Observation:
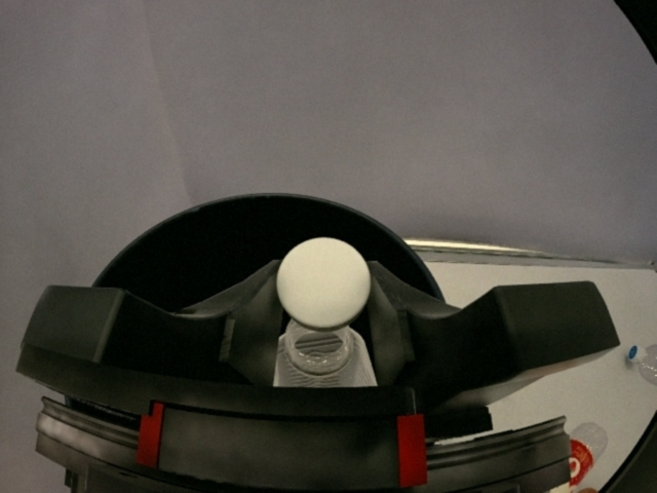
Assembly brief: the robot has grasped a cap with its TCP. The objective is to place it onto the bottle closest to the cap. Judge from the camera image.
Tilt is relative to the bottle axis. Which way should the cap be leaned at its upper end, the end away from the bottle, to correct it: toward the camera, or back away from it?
Back away from it

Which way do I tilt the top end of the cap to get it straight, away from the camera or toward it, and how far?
Away from the camera, 23 degrees

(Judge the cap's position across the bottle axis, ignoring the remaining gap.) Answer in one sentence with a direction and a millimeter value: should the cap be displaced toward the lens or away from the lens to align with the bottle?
It should be displaced 1.9 mm away from the lens.

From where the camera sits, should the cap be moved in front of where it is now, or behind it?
behind
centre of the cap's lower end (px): [324, 288]
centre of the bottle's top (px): [317, 330]
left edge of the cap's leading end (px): [280, 290]
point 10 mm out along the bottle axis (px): [317, 321]
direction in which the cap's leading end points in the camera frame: [0.01, 0.39, 0.92]
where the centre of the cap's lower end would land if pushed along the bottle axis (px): [325, 333]
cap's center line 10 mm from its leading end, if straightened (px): [323, 273]
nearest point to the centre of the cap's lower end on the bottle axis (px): [315, 285]
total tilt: 24°
